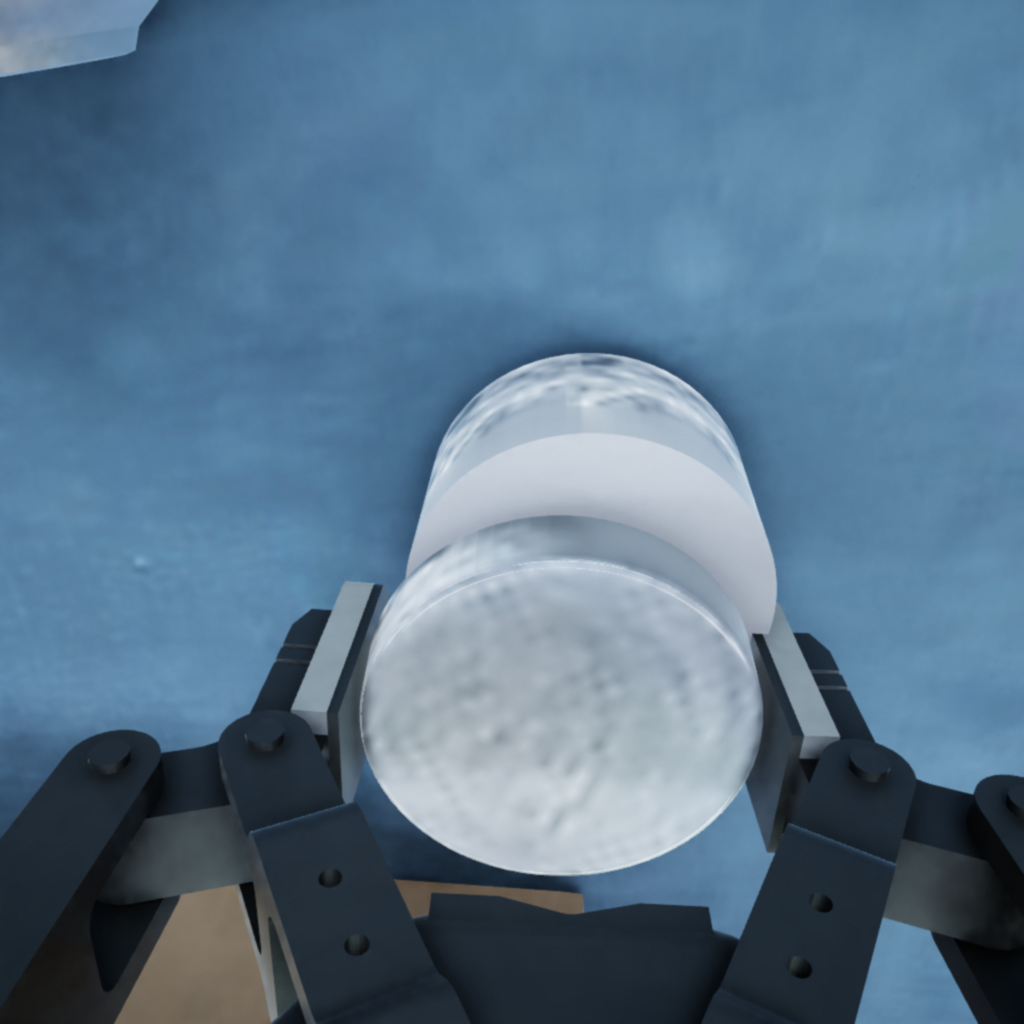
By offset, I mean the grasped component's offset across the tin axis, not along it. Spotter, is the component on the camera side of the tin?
No
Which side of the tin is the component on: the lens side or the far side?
the far side
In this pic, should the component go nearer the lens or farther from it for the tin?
Nearer
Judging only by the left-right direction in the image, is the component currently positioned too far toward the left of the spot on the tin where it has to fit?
Yes
